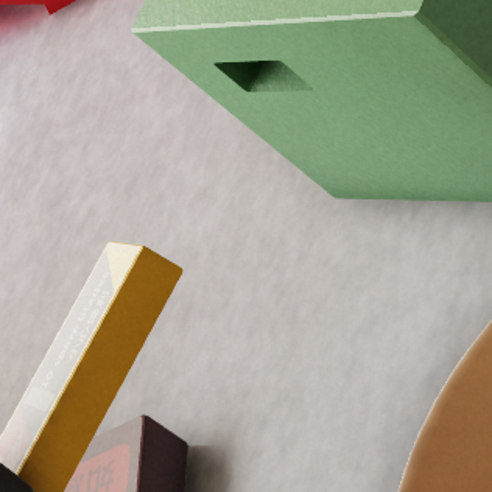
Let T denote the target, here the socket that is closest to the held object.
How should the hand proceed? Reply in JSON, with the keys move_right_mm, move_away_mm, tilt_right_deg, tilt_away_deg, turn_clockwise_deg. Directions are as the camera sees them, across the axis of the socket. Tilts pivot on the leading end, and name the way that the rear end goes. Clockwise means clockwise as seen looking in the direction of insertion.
{"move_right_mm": 3.8, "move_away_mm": 2.9, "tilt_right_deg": 2, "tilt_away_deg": -9, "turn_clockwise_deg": 14}

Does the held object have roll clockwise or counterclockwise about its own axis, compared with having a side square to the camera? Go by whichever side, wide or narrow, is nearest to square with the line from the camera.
Clockwise

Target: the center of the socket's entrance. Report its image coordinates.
(263, 76)

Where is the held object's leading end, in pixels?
(146, 254)

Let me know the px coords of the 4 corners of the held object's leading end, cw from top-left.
(108, 239), (144, 244), (186, 269), (148, 263)

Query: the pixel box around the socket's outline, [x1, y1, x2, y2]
[211, 60, 315, 92]

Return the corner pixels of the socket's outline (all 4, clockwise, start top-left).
(211, 62), (280, 60), (315, 90), (246, 92)

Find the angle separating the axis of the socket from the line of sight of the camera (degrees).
68°

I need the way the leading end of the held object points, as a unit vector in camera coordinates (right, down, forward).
[0.44, -0.87, 0.23]

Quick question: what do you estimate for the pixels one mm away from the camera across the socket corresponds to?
2.4

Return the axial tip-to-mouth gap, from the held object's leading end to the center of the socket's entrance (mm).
33.7 mm

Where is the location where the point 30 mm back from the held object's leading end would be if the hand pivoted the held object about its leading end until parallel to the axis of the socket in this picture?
(53, 441)

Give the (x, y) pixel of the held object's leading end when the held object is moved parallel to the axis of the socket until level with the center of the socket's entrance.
(243, 58)

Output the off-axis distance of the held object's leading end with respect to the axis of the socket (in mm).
4.8 mm
